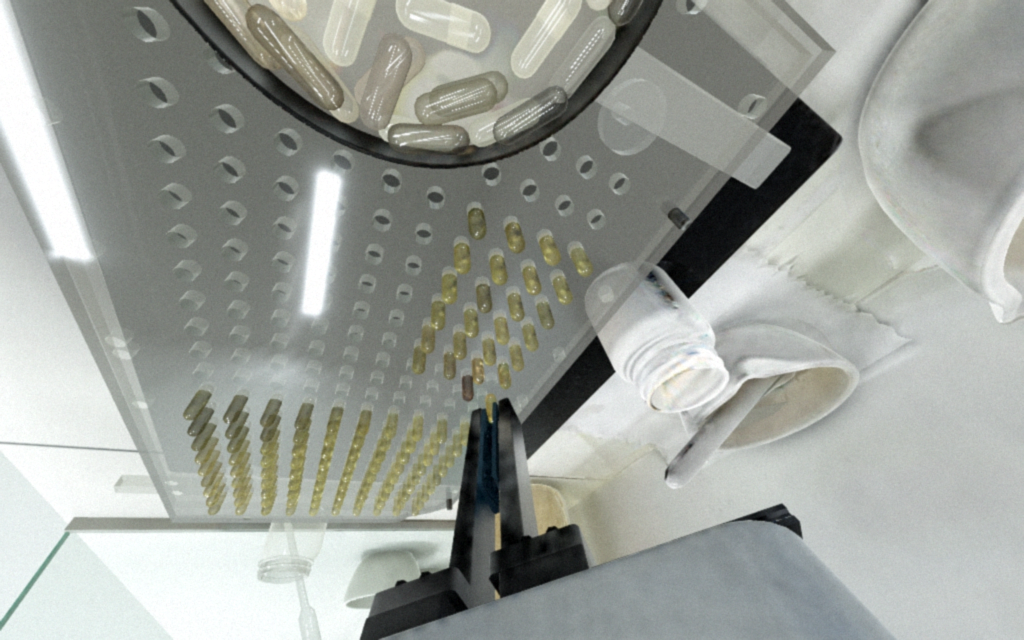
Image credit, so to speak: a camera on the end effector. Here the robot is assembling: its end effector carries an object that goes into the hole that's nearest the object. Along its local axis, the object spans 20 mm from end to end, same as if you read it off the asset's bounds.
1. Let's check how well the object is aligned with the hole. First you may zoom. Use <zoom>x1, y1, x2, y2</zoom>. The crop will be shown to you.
<zoom>430, 350, 530, 450</zoom>
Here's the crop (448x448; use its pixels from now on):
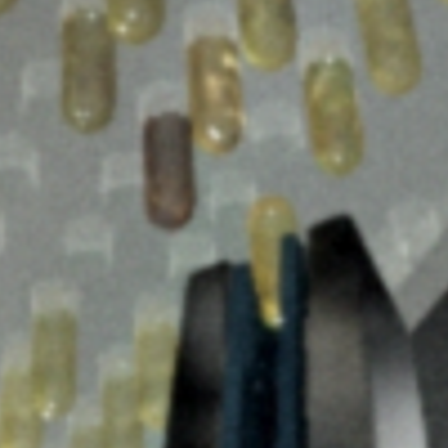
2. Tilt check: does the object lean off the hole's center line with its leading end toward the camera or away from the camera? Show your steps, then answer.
Leading end at (269, 201)
10 mm back along its center line: (277, 261)
If it were straight, that would be at (276, 269)
The difference has a component of 7.0 px toward the camera
At about 4.48 px/mm, that's 7.0 / 4.48 = 1.6 mm
Its back end leans asin(1.6 / 10) = 9° that way, so its leading end points away from the camera
=> away
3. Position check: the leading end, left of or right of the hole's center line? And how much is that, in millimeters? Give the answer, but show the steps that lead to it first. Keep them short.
Leading end at (269, 201), hole at (278, 148)
Gap along the axis ≈ 6.4 mm
Pushed straight in, it lands at (264, 160)
Its miss has a component of 15.1 px left
Scale that way ≈ 7.69 px/mm
Offset = 15.1 / 7.69 = 2.0 mm
=> left, 2.0 mm
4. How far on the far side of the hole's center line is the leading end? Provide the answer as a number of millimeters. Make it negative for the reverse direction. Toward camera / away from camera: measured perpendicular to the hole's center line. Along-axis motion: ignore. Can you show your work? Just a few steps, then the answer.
Leading end at (269, 201), hole at (278, 148)
Gap along the axis ≈ 6.4 mm
Pushed straight in, it lands at (264, 160)
Its miss has a component of 10.9 px away from the camera
Scale that way ≈ 4.6 px/mm
Offset = 10.9 / 4.6 = 2.4 mm
=> 2.4
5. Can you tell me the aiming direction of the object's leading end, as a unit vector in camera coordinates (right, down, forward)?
[-0.15, -0.55, 0.82]
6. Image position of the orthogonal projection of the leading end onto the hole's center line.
(283, 189)
